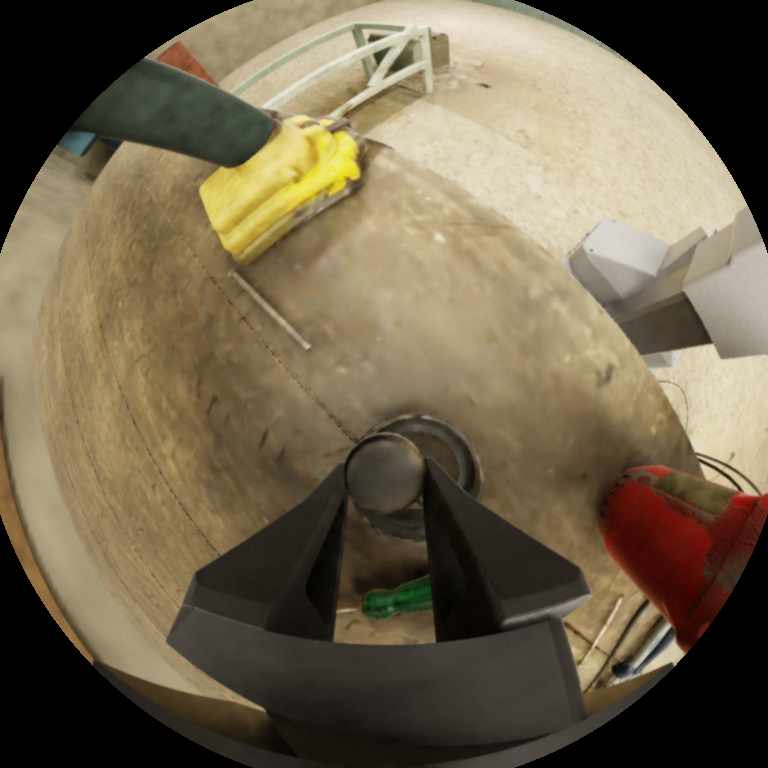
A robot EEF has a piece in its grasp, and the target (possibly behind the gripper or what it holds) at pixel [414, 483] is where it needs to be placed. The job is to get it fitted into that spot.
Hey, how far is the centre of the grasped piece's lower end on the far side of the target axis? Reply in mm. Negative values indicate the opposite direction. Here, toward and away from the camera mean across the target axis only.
-5
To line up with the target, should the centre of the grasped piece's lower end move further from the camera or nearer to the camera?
Further
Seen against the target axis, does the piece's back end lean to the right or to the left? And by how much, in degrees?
Right, 9 degrees
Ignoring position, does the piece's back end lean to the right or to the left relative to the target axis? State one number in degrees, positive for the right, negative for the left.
9
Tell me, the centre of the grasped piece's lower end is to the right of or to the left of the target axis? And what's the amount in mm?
Left, 14 mm
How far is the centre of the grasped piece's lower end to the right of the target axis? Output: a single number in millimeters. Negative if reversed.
-14
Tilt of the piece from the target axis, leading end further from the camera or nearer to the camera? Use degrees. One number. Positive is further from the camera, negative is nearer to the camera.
4
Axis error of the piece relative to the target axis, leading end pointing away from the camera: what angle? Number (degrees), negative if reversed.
4
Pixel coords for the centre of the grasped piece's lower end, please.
[385, 469]
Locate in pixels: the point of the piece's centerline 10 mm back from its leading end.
[385, 476]
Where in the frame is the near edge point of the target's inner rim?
[438, 421]
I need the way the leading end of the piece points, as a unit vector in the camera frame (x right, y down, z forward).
[0.01, 0.04, 1.00]
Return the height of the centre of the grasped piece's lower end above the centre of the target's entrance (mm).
10 mm
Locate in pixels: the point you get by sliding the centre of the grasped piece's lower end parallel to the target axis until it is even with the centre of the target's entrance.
[389, 463]
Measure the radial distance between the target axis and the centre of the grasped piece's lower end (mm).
14 mm
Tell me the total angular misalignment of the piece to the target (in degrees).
10 degrees
